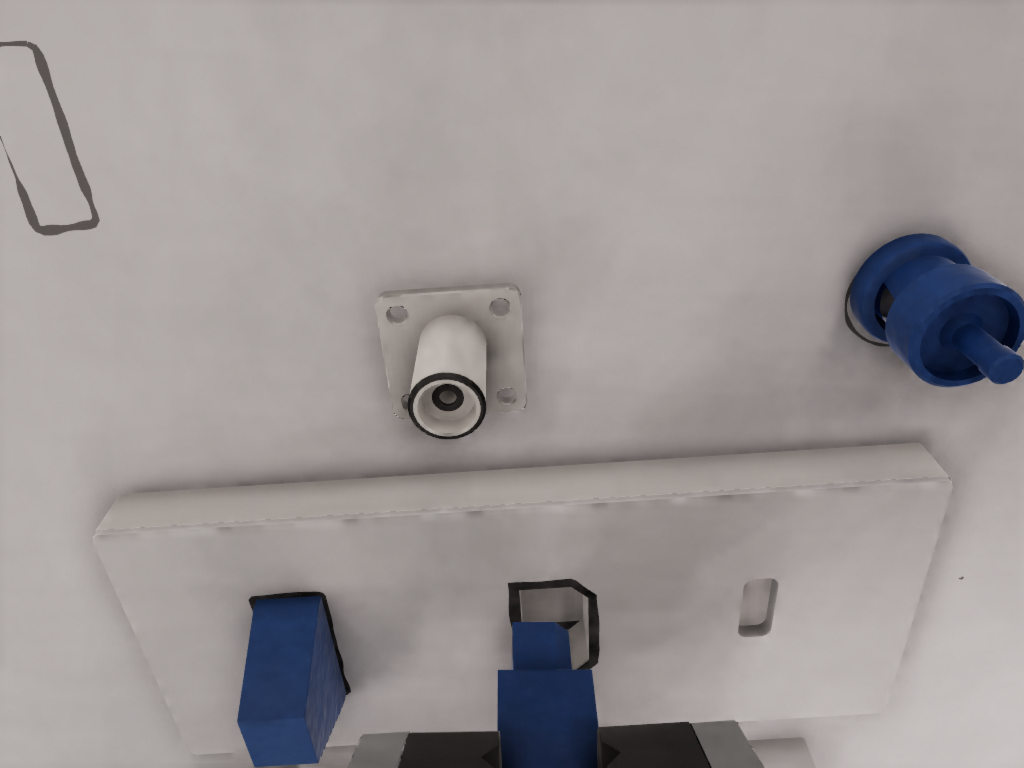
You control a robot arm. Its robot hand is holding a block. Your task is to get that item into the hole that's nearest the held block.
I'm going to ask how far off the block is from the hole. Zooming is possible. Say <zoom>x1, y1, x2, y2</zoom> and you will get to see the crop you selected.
<zoom>360, 468, 660, 768</zoom>
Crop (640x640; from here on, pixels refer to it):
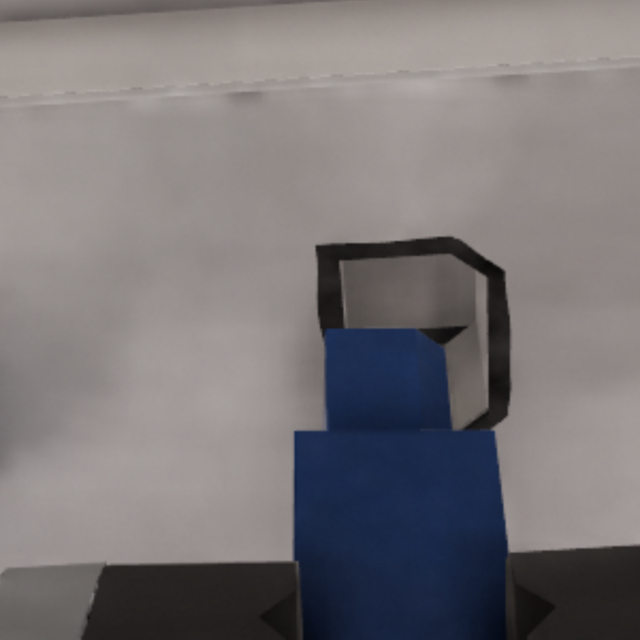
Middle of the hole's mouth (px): (417,351)
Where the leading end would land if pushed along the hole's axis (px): (377,347)
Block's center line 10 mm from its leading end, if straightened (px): (390,544)
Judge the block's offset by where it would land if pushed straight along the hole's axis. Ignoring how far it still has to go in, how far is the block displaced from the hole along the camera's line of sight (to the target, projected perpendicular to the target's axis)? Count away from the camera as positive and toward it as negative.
-0.7 mm
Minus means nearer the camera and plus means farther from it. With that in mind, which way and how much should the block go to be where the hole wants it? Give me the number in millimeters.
+0.7 mm
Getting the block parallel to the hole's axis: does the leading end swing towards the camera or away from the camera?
Away
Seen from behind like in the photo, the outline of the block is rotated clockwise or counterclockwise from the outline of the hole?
clockwise
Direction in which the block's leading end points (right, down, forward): [-0.01, -0.57, 0.82]
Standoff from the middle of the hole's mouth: 4.9 mm
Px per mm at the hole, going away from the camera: 10.1
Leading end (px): (381,406)
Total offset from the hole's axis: 2.8 mm
